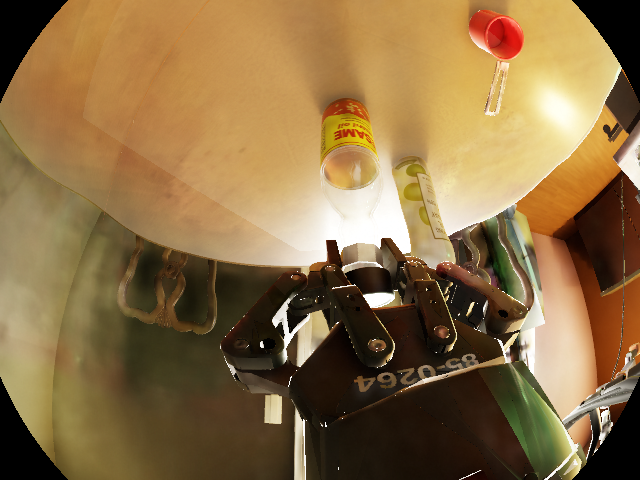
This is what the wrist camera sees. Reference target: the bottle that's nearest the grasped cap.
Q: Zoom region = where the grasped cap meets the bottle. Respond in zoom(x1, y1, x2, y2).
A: zoom(320, 220, 420, 320)
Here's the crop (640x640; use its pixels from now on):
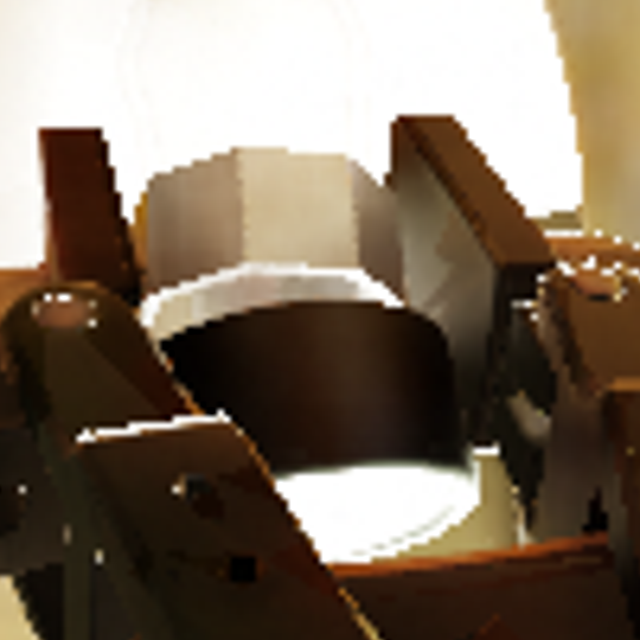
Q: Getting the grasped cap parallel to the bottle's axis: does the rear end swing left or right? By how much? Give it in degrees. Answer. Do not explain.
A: left, 5°
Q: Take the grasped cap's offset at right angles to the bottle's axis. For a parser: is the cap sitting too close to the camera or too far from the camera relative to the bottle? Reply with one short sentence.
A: It is too close to the camera.
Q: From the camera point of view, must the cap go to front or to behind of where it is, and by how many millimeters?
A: To behind, 6.1 mm
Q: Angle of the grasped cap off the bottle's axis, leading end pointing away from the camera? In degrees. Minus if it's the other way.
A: +1
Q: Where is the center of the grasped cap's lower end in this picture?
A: [278, 371]
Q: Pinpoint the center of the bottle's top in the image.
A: [268, 324]
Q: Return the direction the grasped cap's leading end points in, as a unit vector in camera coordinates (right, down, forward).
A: [-0.07, -0.84, 0.54]
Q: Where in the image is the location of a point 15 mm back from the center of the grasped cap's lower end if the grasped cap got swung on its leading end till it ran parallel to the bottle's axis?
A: [286, 512]
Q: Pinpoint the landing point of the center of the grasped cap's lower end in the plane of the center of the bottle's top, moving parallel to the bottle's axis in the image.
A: [273, 300]
